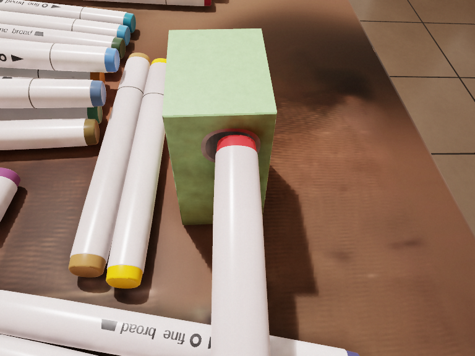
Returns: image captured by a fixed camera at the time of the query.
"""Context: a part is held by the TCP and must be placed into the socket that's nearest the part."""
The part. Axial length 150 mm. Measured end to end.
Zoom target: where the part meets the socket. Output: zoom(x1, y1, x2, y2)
zoom(110, 60, 360, 310)
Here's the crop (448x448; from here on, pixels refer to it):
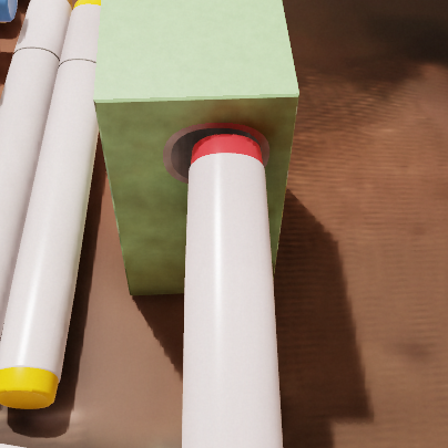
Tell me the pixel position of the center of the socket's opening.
(216, 156)
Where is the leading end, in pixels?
(226, 151)
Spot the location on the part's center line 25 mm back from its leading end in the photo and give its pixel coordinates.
(228, 257)
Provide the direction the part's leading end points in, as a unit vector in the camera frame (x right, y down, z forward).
[-0.02, -0.85, 0.53]
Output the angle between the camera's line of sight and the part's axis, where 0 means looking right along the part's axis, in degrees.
53
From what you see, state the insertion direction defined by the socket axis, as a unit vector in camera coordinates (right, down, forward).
[-0.07, -0.79, 0.61]
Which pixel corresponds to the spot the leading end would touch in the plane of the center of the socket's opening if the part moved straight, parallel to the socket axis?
(225, 144)
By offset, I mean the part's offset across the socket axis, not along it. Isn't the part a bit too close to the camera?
Yes
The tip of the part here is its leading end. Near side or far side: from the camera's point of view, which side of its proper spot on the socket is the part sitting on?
Near side
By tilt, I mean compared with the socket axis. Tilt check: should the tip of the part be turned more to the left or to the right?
left
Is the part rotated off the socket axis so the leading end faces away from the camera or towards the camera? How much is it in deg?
5° towards
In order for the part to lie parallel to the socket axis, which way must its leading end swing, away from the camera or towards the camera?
Away
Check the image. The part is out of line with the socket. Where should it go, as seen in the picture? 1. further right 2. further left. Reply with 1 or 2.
2
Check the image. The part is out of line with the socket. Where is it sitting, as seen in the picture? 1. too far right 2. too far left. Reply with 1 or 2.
1
